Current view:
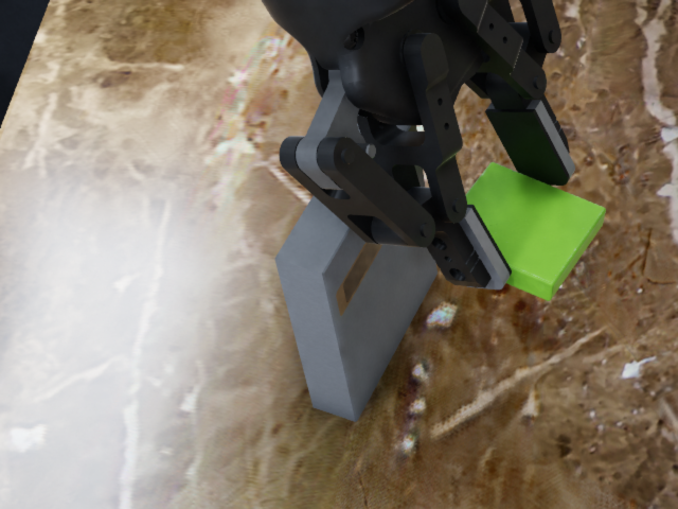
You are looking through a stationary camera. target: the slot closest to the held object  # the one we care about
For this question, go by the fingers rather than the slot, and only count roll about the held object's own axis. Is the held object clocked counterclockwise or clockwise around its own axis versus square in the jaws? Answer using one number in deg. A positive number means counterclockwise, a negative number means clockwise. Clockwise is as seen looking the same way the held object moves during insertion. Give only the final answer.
-11
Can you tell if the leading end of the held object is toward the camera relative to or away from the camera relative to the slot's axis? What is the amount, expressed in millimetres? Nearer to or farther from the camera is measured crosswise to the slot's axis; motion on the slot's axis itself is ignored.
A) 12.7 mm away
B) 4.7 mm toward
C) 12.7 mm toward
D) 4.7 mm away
A
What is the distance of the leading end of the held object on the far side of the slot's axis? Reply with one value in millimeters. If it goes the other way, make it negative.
12.7
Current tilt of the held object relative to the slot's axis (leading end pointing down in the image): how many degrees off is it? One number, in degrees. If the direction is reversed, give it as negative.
-7
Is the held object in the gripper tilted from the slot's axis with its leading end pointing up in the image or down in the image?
up
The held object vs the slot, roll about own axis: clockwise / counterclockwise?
clockwise
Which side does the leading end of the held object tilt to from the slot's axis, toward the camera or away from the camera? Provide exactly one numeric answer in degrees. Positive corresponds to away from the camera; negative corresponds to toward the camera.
-3
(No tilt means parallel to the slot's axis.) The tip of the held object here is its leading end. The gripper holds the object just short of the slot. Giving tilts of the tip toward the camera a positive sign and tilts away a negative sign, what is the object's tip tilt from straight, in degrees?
+3°
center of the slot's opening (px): (374, 243)
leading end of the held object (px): (461, 205)
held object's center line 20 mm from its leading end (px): (509, 225)
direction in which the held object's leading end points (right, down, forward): [-0.87, -0.39, 0.32]
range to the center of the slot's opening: 65.4 cm
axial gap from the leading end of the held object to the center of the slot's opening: 24.9 mm
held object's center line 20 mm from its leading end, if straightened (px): (510, 219)
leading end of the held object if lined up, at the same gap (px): (434, 261)
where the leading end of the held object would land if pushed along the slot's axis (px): (402, 188)
